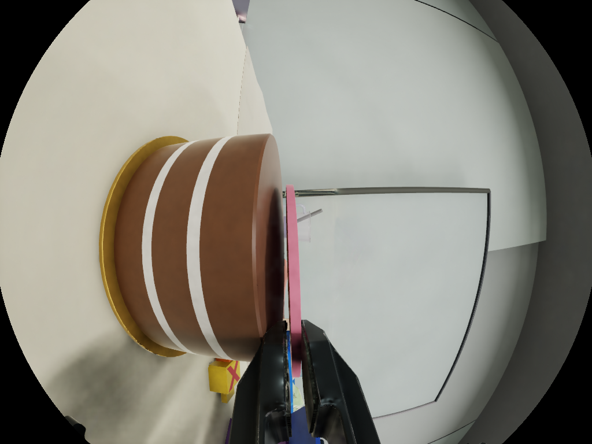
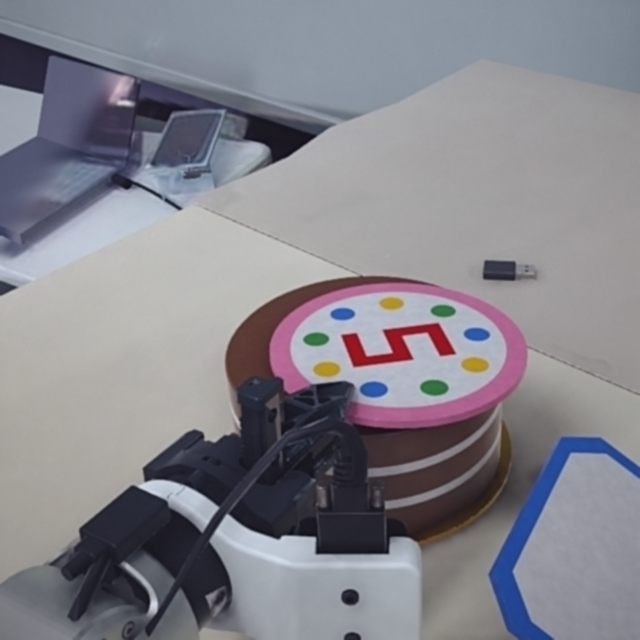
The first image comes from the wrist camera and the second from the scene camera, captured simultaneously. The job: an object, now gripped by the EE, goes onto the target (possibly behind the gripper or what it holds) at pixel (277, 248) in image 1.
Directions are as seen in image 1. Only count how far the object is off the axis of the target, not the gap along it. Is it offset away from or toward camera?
Away

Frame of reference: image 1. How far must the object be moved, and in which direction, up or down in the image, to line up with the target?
21 mm up

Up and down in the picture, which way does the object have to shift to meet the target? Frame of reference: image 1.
Up

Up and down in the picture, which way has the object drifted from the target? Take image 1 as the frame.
Down

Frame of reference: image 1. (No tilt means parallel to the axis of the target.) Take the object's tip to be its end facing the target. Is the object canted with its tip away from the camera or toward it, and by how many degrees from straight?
Tip toward the camera, 3.2°

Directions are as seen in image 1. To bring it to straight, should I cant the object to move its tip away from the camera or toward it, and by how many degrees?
Tip away from the camera, 3.2°

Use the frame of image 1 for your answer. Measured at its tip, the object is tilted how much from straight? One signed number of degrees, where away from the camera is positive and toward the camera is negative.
-3.2°
